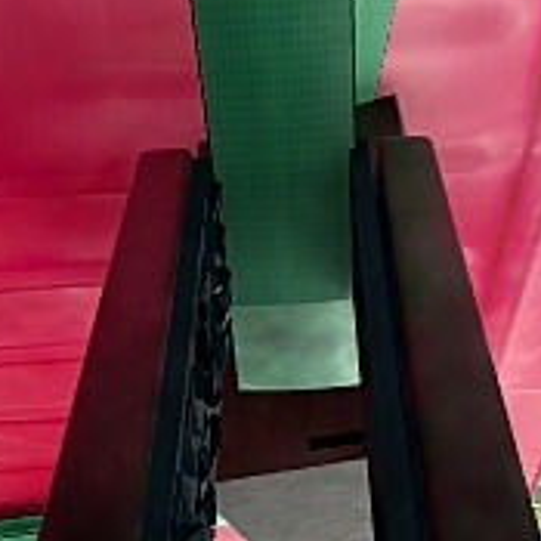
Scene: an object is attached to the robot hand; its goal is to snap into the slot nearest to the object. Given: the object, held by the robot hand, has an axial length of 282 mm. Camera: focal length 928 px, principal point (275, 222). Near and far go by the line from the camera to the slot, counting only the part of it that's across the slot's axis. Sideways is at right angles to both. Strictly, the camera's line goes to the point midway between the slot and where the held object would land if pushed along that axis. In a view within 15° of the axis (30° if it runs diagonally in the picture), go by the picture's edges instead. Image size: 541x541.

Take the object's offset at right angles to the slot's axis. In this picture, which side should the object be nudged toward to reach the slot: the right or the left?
It should be nudged toward the right.

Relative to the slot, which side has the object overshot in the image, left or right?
Left

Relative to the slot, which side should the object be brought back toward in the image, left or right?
Right

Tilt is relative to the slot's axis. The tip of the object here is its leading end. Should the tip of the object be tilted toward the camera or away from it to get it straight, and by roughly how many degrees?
Away from the camera, 12°

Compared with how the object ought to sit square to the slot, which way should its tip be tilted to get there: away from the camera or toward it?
Away from the camera

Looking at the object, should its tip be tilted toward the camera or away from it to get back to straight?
away

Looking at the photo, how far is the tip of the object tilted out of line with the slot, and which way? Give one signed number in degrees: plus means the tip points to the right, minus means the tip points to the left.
-19°

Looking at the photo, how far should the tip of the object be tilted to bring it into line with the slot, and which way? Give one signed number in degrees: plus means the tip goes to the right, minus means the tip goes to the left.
19°

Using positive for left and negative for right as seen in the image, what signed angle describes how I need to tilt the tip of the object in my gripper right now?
-19°

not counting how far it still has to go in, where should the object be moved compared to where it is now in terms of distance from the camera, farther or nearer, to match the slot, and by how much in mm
farther, 2.4 mm
